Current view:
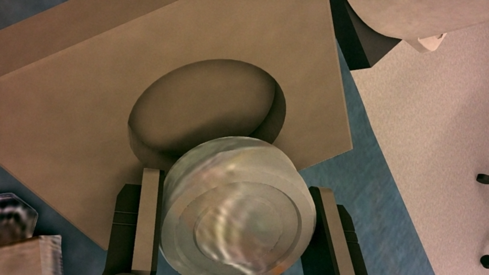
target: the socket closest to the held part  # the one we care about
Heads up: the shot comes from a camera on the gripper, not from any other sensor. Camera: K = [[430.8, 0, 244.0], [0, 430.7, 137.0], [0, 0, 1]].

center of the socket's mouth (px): (209, 126)
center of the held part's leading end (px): (231, 193)
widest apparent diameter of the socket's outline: 162 px
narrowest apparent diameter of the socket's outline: 116 px
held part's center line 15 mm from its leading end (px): (236, 220)
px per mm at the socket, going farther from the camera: 2.0
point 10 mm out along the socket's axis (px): (216, 146)
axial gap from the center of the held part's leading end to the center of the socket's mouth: 15 mm
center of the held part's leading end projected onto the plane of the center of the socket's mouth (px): (222, 164)

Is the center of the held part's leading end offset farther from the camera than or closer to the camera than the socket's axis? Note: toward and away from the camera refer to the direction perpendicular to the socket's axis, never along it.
farther

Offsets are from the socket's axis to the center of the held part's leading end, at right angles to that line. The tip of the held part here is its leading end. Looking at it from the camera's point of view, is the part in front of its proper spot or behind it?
behind

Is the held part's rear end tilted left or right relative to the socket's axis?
left

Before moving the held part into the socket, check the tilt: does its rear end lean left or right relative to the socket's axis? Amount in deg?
4° left

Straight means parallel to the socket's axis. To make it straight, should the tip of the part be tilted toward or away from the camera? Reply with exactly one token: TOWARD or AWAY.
TOWARD

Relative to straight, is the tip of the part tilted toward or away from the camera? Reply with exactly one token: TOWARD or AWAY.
AWAY
